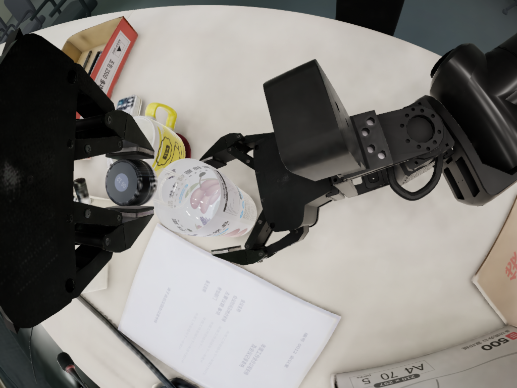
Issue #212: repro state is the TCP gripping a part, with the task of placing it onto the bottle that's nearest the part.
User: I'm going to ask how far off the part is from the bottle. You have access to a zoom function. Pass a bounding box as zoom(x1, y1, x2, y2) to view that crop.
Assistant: zoom(90, 140, 190, 240)
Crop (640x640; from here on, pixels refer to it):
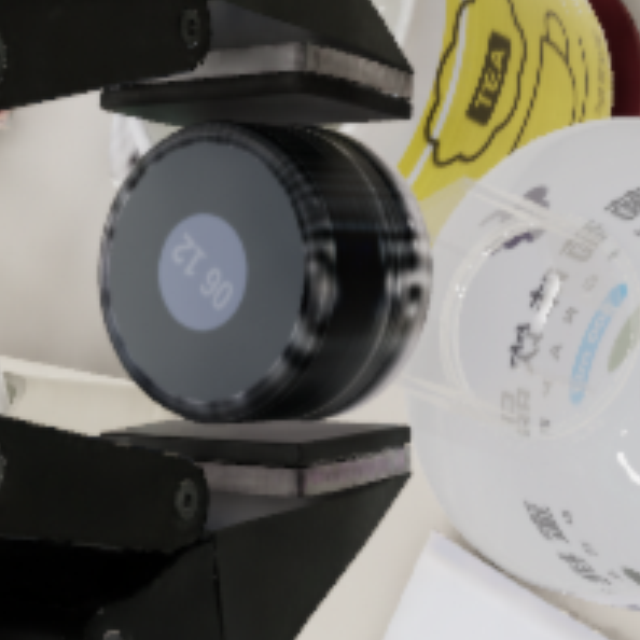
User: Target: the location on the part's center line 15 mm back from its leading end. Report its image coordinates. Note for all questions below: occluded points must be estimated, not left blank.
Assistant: (232, 271)
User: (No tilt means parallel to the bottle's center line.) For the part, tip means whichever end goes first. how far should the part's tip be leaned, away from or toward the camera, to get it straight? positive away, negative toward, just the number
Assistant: -8°
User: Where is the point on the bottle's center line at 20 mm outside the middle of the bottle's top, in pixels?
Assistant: (351, 251)
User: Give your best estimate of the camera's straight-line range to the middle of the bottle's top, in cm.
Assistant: 18.0 cm
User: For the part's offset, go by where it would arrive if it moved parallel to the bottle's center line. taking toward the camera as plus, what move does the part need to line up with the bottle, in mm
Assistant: +13 mm
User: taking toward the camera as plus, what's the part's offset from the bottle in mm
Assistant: -13 mm
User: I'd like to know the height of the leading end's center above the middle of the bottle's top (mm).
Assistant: 9
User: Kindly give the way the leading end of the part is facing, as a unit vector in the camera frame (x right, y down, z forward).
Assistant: [0.11, -0.03, 0.99]
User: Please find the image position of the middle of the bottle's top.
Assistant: (456, 292)
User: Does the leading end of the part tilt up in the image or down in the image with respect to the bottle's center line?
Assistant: up
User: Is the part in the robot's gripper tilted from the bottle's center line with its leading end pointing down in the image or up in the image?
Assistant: up
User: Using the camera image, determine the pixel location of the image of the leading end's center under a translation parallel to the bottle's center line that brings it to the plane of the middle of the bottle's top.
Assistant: (357, 290)
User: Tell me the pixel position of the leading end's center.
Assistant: (311, 273)
